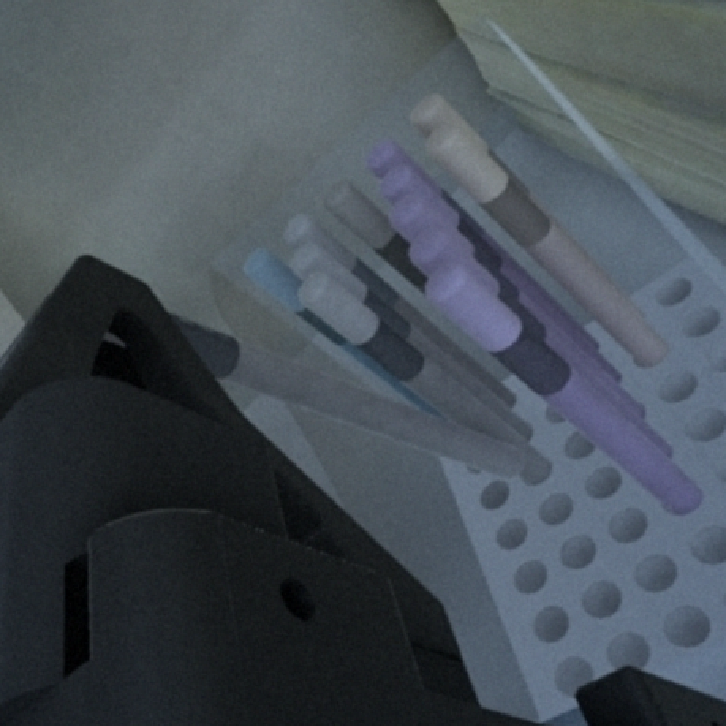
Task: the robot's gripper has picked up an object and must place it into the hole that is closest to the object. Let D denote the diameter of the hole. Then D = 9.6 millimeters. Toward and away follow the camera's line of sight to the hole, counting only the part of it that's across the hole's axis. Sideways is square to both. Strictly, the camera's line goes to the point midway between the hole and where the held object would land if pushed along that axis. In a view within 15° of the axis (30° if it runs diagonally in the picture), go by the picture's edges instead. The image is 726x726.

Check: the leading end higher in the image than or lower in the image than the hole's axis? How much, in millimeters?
higher, 2.1 mm
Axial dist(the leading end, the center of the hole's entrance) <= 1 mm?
no
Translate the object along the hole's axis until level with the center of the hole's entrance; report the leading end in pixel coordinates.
(551, 495)
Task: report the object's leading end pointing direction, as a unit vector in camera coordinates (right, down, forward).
[0.80, 0.29, 0.53]
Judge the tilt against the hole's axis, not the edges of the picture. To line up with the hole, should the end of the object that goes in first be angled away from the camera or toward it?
toward
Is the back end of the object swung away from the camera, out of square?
No
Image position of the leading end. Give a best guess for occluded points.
(510, 463)
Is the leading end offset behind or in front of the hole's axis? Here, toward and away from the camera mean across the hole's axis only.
behind
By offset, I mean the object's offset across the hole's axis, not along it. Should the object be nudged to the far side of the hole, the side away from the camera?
No
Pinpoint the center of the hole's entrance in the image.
(555, 508)
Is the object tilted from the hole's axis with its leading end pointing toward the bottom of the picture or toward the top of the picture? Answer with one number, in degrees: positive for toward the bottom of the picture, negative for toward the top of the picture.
-11
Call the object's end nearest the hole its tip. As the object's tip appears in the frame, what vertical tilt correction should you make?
Tip tilted down
